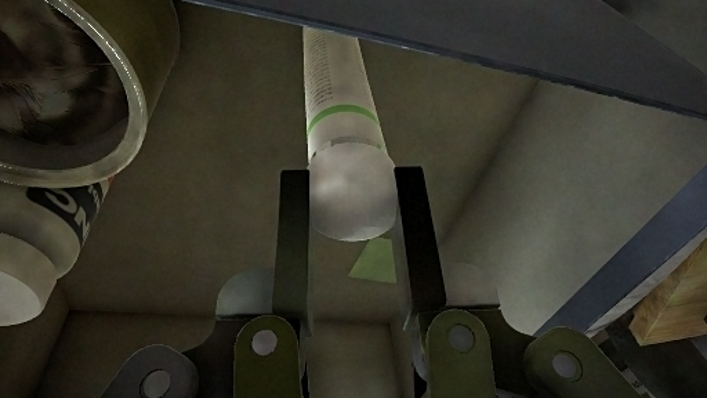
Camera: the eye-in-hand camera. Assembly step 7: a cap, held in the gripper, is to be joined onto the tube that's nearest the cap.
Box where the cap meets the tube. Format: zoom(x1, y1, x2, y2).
zoom(230, 80, 420, 270)
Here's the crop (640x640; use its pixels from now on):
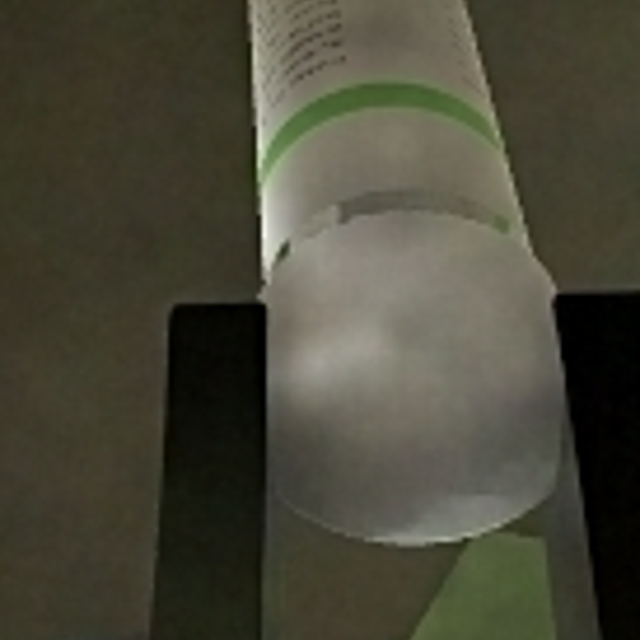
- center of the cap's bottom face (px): [407, 326]
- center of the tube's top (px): [402, 293]
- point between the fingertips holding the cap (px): [412, 365]
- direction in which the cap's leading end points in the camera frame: [-0.07, -0.71, 0.70]
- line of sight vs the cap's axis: 43 degrees
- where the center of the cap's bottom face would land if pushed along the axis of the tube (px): [397, 254]
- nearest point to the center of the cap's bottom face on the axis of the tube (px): [412, 365]
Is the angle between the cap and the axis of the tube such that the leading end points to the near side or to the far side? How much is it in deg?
0 degrees
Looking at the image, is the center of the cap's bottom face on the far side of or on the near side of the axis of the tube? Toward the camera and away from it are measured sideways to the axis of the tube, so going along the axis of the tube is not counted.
near side
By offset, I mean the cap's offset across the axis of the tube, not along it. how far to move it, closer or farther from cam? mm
farther, 4.4 mm
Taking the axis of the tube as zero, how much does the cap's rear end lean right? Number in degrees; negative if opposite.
-2
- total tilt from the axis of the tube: 2 degrees
